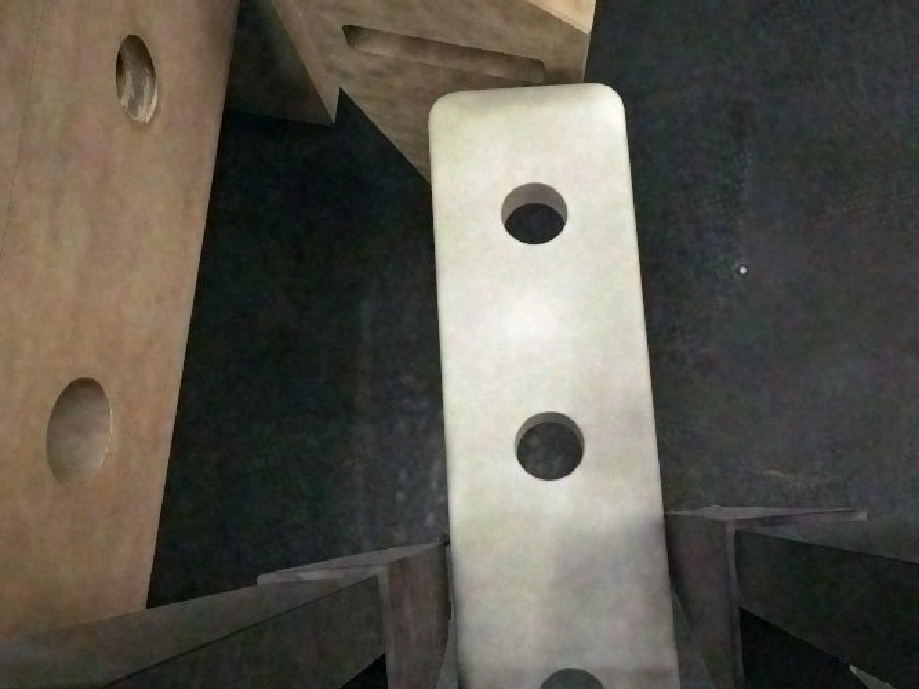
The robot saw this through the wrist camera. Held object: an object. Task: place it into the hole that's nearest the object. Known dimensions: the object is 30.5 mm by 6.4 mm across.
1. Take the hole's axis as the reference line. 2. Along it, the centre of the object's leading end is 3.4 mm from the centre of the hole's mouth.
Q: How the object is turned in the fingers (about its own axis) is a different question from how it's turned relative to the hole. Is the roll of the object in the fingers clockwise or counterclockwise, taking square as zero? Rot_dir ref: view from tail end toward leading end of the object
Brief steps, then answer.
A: Across its leading end, its midline runs from x=439, y=100 to x=612, y=91
Square in the fingers, that would run from x=439, y=102 to x=612, y=88
So it's rolled about 2° clockwise
Answer: clockwise
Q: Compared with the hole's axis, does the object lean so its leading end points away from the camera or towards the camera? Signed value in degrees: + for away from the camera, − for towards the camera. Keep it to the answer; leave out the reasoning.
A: 10
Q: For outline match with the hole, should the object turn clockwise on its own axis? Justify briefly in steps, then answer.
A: Across its leading end, its midline runs from x=439, y=100 to x=612, y=91
Matched to the hole, that would run from x=438, y=97 to x=611, y=93
So it's rolled about 3° counterclockwise
Answer: yes
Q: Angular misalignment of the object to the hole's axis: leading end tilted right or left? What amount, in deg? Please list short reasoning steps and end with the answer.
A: Leading end at x=526, y=95
50 mm back along its center line: x=549, y=401
If it were straight, that would be at x=477, y=406
The difference has a component of 63.9 px right
At about 6.59 px/mm, that's 63.9 / 6.59 = 9.7 mm
Its tail end leans asin(9.7 / 50) = 11° that way, so its leading end points left
Answer: left, 11 degrees
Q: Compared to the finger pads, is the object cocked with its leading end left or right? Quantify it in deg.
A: 0 degrees
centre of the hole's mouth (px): x=445, y=54
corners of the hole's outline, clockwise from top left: x=339, y=22, x=544, y=60, x=543, y=84, x=349, y=49
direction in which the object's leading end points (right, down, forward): [-0.08, -0.98, 0.17]
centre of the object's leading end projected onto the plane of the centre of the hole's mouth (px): x=529, y=75
